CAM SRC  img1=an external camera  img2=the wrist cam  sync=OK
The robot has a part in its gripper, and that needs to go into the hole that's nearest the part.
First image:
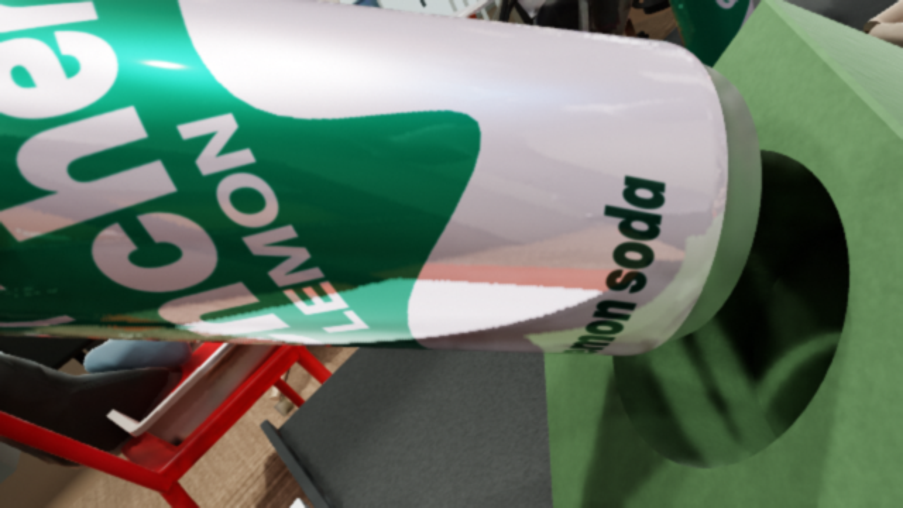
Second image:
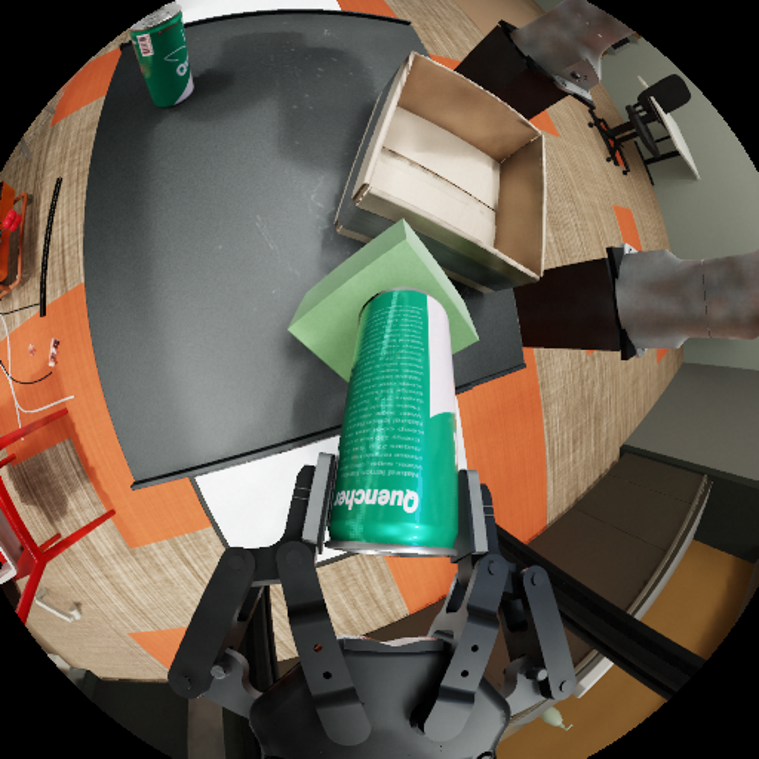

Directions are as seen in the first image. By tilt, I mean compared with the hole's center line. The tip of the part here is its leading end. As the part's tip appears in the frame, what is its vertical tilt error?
Tip tilted up

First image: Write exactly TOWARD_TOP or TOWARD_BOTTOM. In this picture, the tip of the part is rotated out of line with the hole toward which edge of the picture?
TOWARD_TOP

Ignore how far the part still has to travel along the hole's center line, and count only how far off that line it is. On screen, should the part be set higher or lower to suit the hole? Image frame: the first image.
lower
